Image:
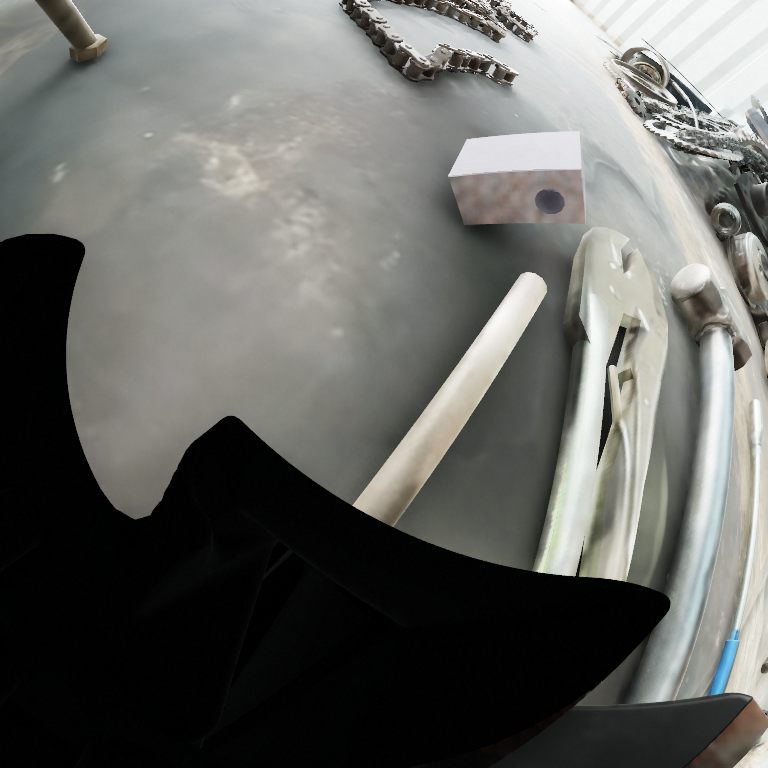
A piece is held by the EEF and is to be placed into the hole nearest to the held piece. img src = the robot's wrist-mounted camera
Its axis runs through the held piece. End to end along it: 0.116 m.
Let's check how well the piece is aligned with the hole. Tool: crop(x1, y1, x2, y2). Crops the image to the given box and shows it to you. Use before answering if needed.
crop(380, 120, 670, 410)
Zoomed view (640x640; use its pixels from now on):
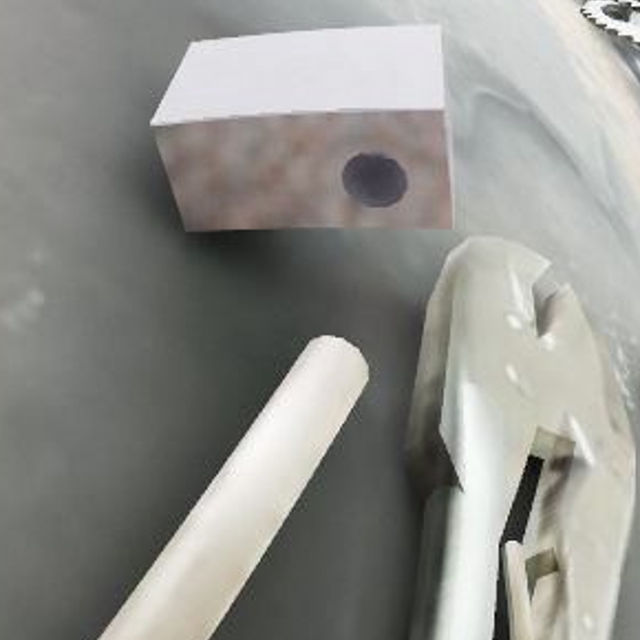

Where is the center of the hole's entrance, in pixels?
(374,180)

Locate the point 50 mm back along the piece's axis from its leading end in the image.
(168,619)

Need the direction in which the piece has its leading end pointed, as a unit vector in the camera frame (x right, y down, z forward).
[0.59, -0.71, 0.38]

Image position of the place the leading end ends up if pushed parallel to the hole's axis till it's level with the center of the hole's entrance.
(360,217)

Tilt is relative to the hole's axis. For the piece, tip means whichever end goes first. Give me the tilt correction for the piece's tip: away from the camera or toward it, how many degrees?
Toward the camera, 4°

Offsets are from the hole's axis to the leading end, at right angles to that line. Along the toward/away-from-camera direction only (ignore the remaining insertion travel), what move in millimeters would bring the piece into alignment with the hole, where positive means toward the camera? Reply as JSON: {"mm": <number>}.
{"mm": 8}

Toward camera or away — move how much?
8 mm toward the camera.

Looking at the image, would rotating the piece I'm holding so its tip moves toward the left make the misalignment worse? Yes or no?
No

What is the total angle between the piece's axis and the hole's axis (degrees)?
15 deg
